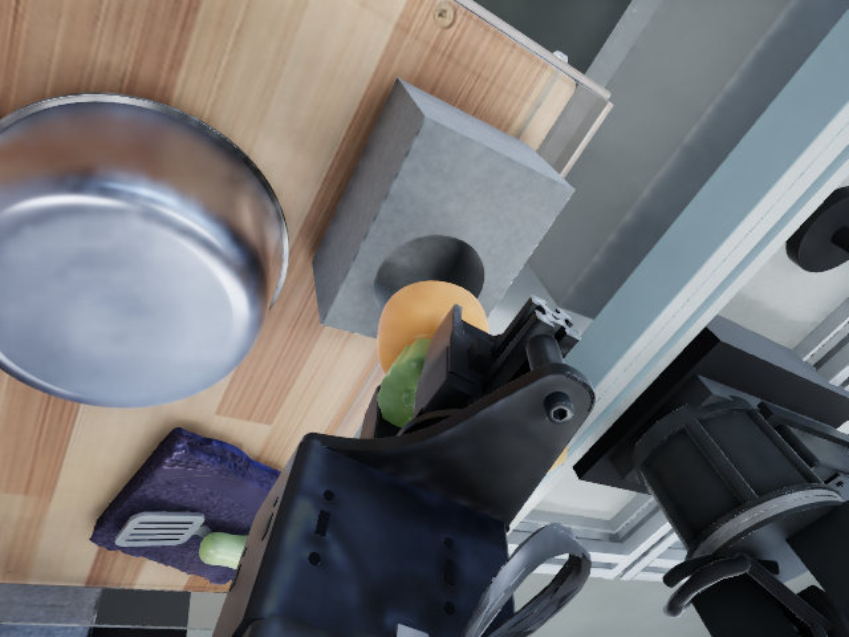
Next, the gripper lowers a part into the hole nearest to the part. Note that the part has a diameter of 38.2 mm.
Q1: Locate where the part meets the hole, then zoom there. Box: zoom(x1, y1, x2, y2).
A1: zoom(260, 200, 510, 450)
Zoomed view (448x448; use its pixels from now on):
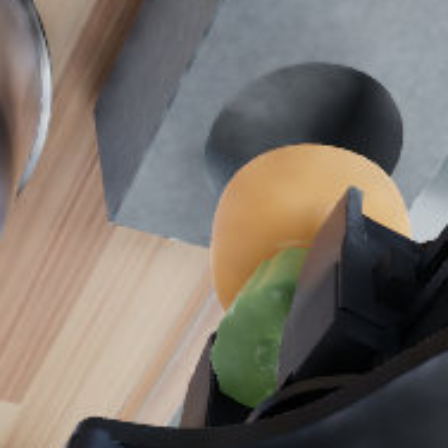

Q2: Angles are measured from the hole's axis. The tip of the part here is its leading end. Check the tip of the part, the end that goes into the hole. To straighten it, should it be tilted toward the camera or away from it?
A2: Toward the camera

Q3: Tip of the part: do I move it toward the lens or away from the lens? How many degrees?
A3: Toward the lens, 10.7°

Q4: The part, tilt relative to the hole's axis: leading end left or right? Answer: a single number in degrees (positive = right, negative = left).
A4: 11.0

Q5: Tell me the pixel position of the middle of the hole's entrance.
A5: (305, 151)

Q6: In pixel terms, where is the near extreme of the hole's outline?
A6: (273, 69)

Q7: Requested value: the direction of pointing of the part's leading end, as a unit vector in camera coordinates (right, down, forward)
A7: [0.01, -0.52, 0.85]

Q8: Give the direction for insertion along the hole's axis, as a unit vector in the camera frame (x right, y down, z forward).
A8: [-0.23, -0.60, 0.77]

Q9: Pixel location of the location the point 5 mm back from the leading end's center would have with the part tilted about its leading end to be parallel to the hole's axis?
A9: (317, 240)

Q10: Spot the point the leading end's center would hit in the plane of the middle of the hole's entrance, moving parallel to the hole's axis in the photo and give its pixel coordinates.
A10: (286, 161)

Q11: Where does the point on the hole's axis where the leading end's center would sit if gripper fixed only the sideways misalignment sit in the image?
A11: (332, 213)
